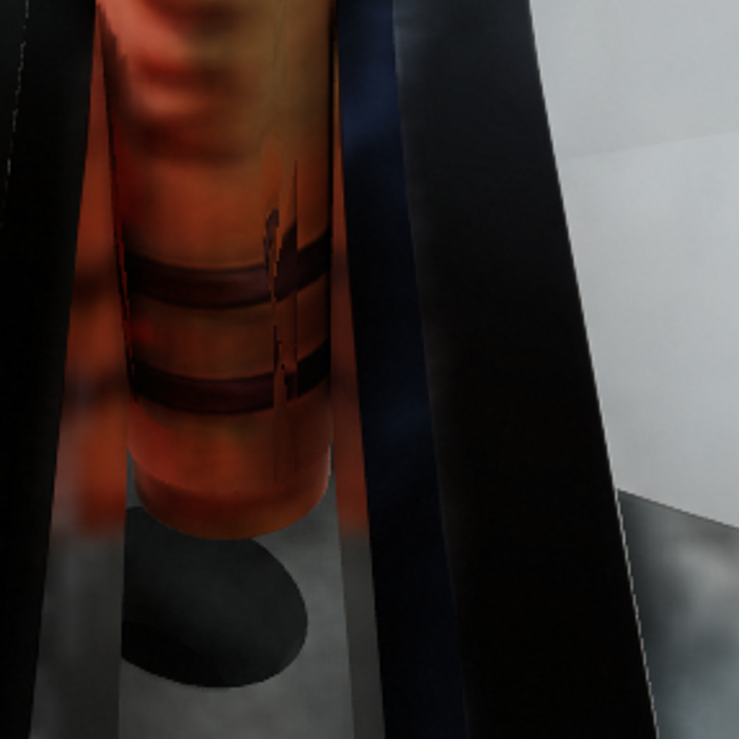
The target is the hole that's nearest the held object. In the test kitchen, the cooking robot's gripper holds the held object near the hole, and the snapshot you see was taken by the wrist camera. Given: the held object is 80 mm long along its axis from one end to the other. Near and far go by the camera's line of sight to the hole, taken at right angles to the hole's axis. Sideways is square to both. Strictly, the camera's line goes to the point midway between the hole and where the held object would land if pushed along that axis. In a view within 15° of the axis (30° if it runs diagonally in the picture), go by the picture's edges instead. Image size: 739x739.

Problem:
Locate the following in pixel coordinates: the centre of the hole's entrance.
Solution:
[187, 593]

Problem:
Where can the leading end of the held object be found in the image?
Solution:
[231, 482]

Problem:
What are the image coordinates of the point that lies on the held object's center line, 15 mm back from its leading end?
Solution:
[222, 259]

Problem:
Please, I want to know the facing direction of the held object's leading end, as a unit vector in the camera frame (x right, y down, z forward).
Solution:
[0.04, 0.71, 0.70]

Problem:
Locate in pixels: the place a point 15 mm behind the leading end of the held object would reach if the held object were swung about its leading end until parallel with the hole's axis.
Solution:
[346, 266]

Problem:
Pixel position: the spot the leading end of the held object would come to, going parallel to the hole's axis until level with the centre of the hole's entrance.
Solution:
[190, 560]

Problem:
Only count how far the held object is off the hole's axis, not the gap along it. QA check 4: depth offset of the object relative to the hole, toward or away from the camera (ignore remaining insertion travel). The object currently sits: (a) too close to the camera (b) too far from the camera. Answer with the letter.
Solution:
b

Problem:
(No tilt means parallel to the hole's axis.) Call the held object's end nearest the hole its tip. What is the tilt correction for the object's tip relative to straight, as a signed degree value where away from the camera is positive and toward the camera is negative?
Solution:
-9°

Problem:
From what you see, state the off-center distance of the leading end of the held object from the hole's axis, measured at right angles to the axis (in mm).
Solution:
2.1

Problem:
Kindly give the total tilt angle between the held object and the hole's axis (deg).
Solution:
21
